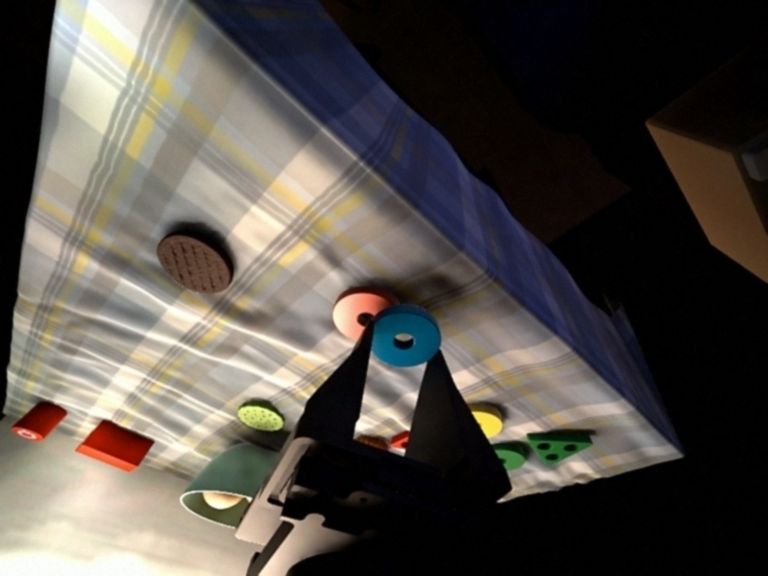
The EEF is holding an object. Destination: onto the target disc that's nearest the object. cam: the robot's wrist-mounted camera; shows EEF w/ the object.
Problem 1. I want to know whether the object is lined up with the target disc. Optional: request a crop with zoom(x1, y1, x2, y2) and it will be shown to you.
zoom(320, 200, 550, 430)
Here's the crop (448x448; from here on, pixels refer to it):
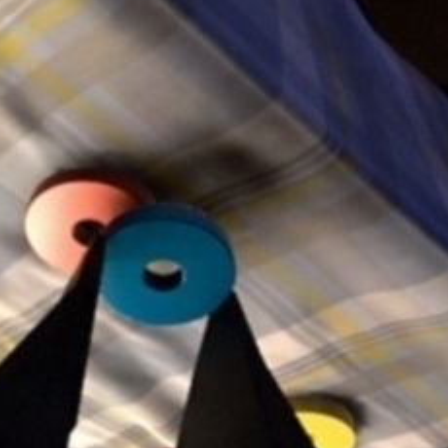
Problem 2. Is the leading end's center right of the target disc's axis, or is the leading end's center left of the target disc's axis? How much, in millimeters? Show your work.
Leading end at (163, 258), target disc at (91, 233)
Gap along the axis ≈ 6.2 mm
Pushed straight on, it lands at (164, 245)
Its miss has a component of 73.7 px right
Scale that way ≈ 3.04 px/mm
Offset = 73.7 / 3.04 = 24.2 mm
So: right, 24.2 mm
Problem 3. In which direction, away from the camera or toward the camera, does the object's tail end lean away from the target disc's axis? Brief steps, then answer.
Leading end at (163, 258)
10 mm back along its center line: (163, 280)
If it were straight, that would be at (161, 282)
The difference has a component of 1.8 px toward the camera
At about 2.21 px/mm, that's 1.8 / 2.21 = 0.8 mm
Its tail end leans asin(0.8 / 10) = 5° that way, so its leading end points away from the camera
So: toward
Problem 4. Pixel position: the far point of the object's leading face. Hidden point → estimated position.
(154, 308)
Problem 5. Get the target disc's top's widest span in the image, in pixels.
136 px
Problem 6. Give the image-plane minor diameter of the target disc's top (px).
98 px
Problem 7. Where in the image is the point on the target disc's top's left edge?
(23, 224)
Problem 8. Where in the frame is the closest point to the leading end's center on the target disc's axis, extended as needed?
(88, 247)
